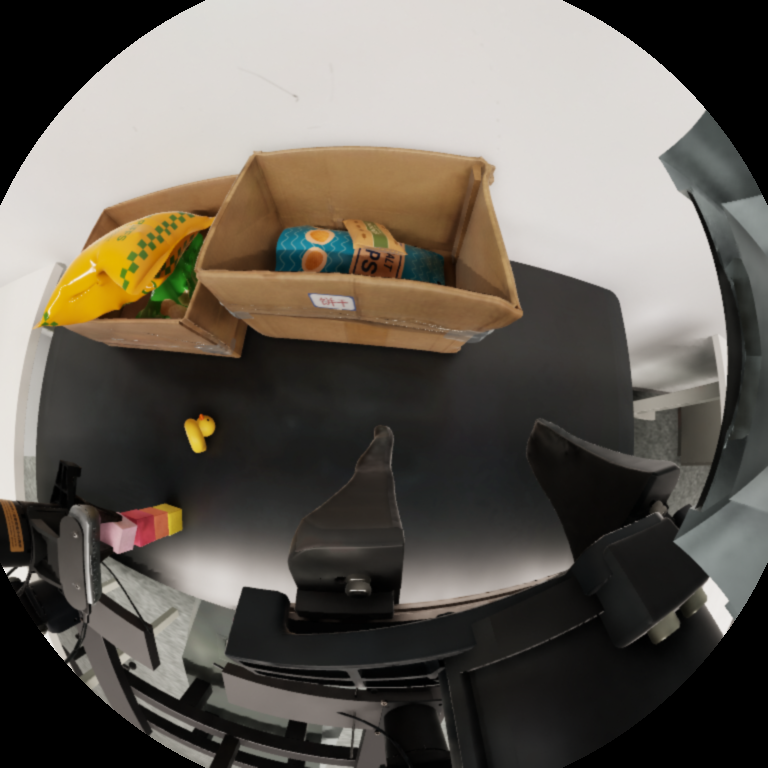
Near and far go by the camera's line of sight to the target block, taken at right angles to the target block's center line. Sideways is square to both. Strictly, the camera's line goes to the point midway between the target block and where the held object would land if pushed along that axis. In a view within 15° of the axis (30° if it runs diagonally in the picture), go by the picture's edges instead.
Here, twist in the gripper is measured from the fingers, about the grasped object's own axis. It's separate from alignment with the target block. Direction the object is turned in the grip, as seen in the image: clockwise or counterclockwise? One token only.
clockwise
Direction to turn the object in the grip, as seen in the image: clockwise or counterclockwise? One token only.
counterclockwise
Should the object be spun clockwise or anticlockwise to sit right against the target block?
anticlockwise
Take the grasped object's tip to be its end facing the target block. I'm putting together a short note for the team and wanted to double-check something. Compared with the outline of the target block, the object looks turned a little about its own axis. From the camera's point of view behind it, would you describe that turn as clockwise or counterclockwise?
Clockwise
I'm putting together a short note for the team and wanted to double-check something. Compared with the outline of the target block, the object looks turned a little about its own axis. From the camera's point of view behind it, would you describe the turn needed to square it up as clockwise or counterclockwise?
Counterclockwise
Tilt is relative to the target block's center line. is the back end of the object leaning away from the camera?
no
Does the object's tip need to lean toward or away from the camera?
It needs to lean toward the camera.
